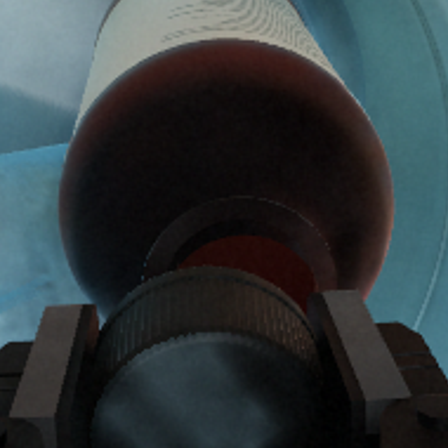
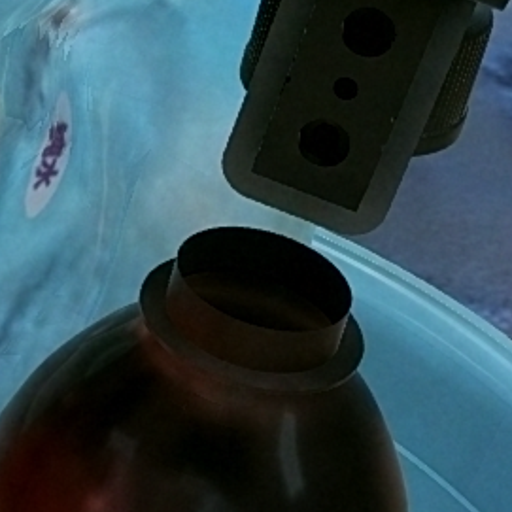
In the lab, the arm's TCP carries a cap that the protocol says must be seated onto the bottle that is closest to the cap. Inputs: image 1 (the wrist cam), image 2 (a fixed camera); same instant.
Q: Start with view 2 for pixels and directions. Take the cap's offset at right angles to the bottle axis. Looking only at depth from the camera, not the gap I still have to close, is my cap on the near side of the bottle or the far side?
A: It's on the far side.
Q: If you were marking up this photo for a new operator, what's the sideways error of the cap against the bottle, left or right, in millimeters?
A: Right, 4.0 mm
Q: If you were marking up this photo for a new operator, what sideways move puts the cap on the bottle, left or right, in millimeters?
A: Left, 4.0 mm
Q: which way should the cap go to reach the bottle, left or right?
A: left
